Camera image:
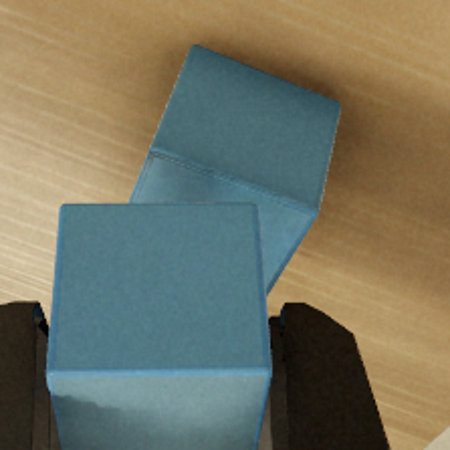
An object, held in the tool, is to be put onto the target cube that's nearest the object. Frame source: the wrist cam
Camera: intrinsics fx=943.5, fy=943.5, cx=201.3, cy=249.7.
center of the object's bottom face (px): (159, 259)
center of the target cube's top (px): (206, 236)
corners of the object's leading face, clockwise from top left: (58, 200), (259, 200), (245, 309), (72, 311)
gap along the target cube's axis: 14.2 mm
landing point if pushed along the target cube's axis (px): (181, 195)
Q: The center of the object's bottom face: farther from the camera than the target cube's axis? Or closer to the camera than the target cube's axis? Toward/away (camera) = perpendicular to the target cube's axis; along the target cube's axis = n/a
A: closer
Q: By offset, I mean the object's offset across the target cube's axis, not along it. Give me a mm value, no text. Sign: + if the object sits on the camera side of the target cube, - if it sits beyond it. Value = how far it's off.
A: 8.2
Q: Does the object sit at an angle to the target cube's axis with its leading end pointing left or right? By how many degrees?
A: left, 15°
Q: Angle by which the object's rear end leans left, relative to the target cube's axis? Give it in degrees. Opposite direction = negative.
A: -15
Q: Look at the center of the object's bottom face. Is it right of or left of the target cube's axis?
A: left
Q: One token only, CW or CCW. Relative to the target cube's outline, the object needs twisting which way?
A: CW
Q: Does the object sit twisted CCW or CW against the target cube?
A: It sits twisted 15° CCW.
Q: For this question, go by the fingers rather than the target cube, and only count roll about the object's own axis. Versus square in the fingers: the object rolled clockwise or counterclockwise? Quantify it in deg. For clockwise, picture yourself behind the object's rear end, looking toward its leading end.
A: 0°
